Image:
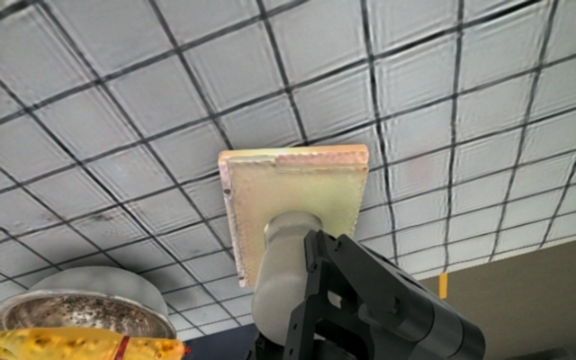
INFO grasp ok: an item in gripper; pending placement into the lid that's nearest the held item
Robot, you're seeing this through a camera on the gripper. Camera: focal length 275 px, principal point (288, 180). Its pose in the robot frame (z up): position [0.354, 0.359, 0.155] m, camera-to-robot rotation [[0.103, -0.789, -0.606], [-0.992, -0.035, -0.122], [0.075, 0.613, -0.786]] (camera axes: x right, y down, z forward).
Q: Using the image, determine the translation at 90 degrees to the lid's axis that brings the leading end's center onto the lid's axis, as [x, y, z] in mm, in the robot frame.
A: [0.1, -0.4, 0.0]
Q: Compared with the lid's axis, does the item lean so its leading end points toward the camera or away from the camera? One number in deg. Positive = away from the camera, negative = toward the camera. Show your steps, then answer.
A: If it were straight, the item would be seen about 54° from end-on
It's seen about 32° from end-on
Its tail end leans 54 - 32 = 22° toward the camera, so its leading end points away from the camera
Answer: +22
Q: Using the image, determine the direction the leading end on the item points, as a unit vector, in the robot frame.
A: [-0.35, -0.15, -0.92]
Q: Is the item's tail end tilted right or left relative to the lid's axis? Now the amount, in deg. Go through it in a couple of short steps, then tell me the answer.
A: Leading end at (296, 257)
30 mm back along its center line: (296, 284)
If it were straight, that would be at (301, 297)
The difference has a component of 3.7 px left
At about 1.63 px/mm, that's 3.7 / 1.63 = 2.3 mm
Its tail end leans asin(2.3 / 30) = 4° that way, so its leading end points right
Answer: left, 4°
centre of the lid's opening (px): (295, 244)
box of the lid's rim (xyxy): [267, 225, 324, 262]
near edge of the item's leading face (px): (294, 230)
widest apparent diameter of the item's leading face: 59 px
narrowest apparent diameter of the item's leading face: 51 px
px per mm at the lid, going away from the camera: 0.9
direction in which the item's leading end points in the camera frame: [0.04, -0.28, 0.96]
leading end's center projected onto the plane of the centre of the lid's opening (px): (295, 244)
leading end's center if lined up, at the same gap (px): (297, 257)
